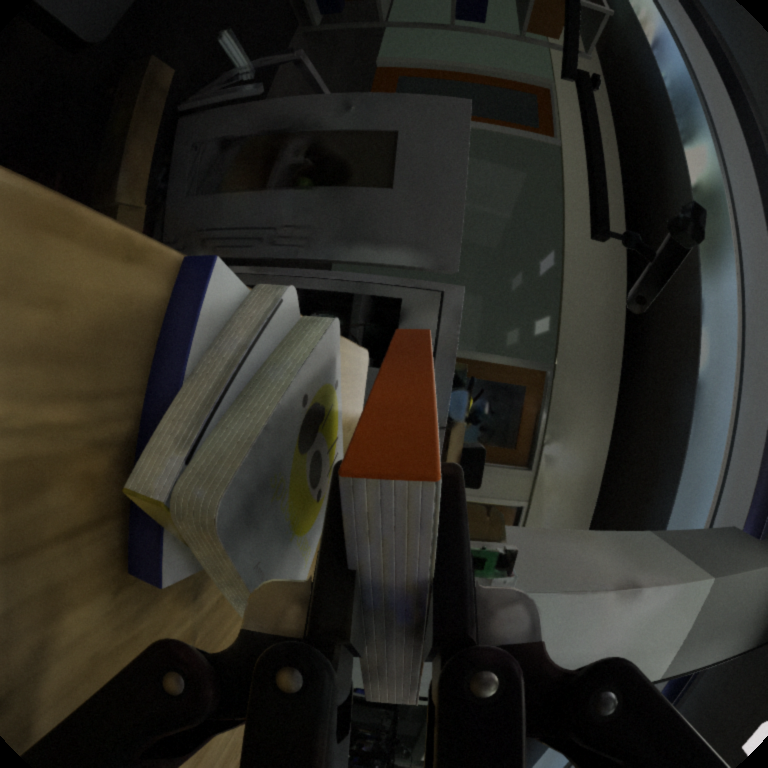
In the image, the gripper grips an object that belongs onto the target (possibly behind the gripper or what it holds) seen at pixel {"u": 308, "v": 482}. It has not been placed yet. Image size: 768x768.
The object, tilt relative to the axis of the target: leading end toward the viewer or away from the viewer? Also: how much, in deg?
away, 3°
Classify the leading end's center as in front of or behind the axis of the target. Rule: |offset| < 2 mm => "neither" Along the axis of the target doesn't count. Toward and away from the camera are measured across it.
in front
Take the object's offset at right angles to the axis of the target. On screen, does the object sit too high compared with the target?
No
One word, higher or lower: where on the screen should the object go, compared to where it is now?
higher
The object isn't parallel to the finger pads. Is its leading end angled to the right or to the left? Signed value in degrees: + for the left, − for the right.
88
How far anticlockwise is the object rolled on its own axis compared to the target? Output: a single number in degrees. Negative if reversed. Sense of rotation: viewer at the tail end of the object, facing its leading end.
-15
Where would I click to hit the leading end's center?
(381, 502)
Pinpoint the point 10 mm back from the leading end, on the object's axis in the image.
(413, 503)
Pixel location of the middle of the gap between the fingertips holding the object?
(397, 486)
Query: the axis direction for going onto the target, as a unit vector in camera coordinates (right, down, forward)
[-0.99, -0.13, 0.10]
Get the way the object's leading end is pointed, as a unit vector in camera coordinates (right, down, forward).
[-0.99, -0.01, 0.11]
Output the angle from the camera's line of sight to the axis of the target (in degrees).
75°
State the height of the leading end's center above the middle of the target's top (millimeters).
27.9 mm
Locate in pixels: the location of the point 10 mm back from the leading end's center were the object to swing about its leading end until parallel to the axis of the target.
(413, 507)
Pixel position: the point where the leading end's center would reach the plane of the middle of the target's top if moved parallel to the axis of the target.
(296, 487)
